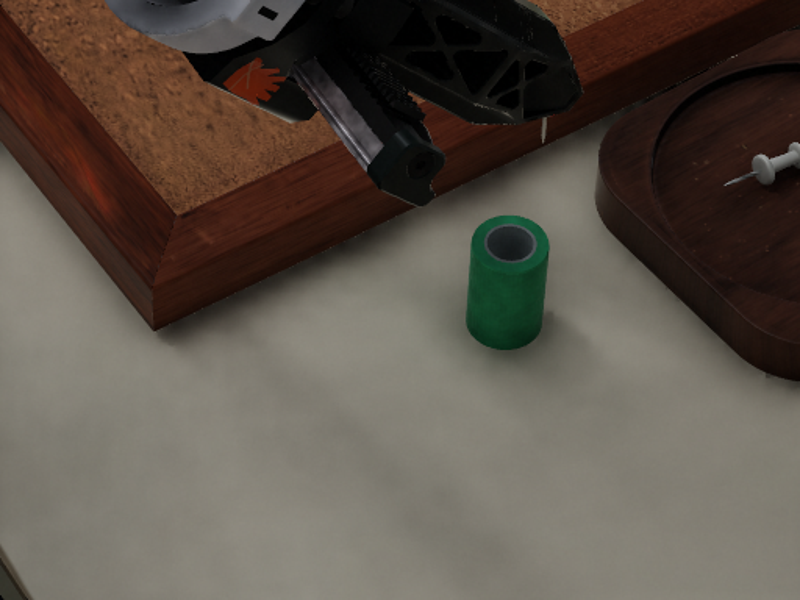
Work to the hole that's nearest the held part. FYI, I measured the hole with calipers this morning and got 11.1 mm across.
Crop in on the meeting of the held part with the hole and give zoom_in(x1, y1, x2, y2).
zoom_in(430, 100, 660, 330)
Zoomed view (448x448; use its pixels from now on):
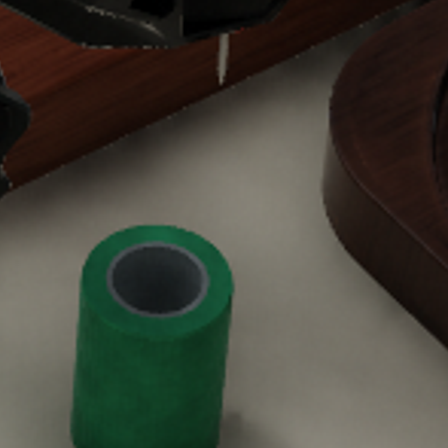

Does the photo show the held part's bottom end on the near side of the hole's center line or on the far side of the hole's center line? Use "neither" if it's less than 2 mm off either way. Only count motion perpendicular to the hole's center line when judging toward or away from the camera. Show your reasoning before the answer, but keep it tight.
Leading end at (221, 83), hole at (157, 279)
Gap along the axis ≈ 29.2 mm
Pushed straight in, it lands at (205, 249)
Its miss has a component of 33.9 px to the far side
Scale that way ≈ 6.04 px/mm
Offset = 33.9 / 6.04 = 5.6 mm
So: far side

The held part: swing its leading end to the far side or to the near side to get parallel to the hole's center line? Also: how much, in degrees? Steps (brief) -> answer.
Leading end at (221, 83)
10 mm back along its center line: (225, 20)
If it were straight, that would be at (226, 24)
The difference has a component of 4.5 px to the far side
At about 6.04 px/mm, that's 4.5 / 6.04 = 0.7 mm
Its top leans asin(0.7 / 10) = 4° that way, so its leading end points to the near side
So: far side, 4°
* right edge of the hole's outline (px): (202, 283)
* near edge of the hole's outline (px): (154, 313)
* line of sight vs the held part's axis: 49°
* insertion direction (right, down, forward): [-0.03, 0.66, 0.75]
